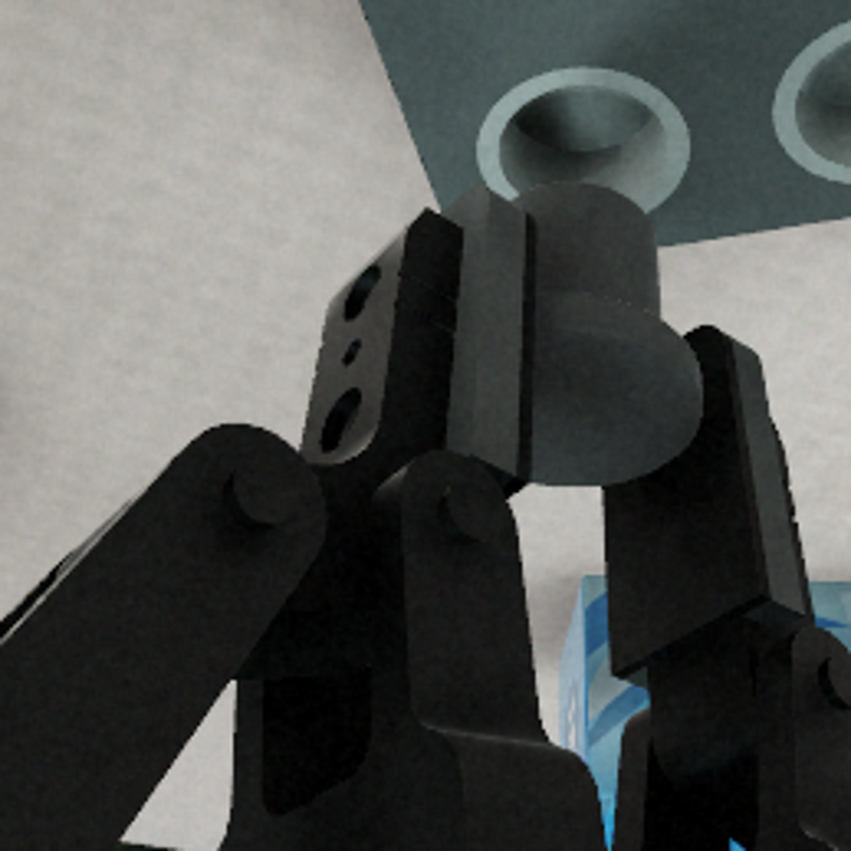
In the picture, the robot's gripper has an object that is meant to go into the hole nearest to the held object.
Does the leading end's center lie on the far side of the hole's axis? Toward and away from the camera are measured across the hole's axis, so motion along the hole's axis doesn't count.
No

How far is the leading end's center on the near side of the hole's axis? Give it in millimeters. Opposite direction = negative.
2

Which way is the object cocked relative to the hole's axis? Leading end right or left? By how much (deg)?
3° right

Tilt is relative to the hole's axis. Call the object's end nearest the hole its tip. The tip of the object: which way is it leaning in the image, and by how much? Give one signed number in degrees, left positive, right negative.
-3°

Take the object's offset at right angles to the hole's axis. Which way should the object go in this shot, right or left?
It should go right.

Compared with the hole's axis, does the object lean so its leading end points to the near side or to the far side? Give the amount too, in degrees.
2° to the near side

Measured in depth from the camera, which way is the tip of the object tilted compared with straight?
Toward the camera

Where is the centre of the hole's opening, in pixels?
(583, 153)

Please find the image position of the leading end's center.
(573, 236)

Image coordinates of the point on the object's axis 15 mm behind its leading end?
(569, 328)

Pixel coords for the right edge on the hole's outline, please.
(669, 150)

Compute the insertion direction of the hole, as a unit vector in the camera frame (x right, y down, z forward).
[-0.02, -0.68, 0.74]

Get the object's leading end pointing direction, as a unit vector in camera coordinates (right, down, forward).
[0.03, -0.71, 0.70]

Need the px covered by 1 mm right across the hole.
7.2

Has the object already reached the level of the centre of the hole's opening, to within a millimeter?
No

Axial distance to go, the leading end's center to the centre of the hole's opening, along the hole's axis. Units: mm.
18 mm

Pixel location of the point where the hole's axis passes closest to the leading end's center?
(587, 245)

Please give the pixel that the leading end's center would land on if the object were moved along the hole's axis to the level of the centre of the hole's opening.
(570, 144)

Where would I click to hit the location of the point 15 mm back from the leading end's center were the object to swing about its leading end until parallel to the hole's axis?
(575, 325)
